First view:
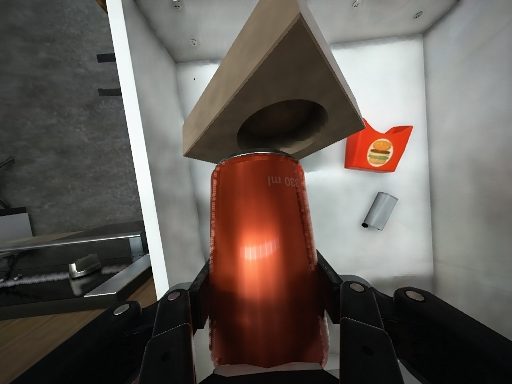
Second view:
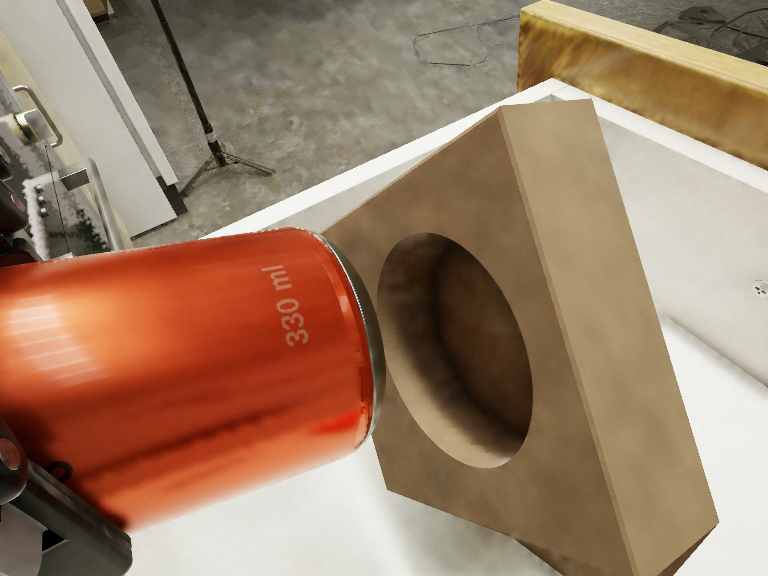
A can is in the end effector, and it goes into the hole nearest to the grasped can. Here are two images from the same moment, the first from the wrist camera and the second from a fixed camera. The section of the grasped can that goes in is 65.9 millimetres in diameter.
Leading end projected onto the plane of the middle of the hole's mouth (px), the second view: (396, 317)
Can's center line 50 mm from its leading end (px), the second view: (160, 380)
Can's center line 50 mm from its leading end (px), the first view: (261, 234)
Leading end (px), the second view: (343, 334)
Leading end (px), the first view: (256, 165)
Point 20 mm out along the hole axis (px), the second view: (379, 373)
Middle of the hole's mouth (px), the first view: (280, 136)
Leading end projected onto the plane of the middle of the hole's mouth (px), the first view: (253, 144)
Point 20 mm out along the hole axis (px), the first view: (285, 160)

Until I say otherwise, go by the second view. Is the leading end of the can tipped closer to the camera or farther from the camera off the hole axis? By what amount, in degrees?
Closer, 2.4°

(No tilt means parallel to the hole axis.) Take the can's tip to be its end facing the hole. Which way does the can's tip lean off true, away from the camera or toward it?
Toward

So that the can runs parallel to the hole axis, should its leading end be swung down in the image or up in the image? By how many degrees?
Up, 2.7°

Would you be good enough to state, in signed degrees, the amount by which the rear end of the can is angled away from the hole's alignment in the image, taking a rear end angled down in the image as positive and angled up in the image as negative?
-2.7°
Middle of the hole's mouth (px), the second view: (440, 350)

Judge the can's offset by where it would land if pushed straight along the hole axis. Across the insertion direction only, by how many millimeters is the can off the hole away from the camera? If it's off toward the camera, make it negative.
+17.3 mm

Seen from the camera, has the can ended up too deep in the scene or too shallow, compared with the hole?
Too deep
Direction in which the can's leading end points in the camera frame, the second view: [0.87, -0.19, 0.45]

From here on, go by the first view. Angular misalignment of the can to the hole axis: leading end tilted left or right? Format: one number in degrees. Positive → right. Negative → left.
3.6

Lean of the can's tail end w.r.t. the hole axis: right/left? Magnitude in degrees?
Left, 3.6°

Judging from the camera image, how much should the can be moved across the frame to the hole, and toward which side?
21.7 mm toward the right
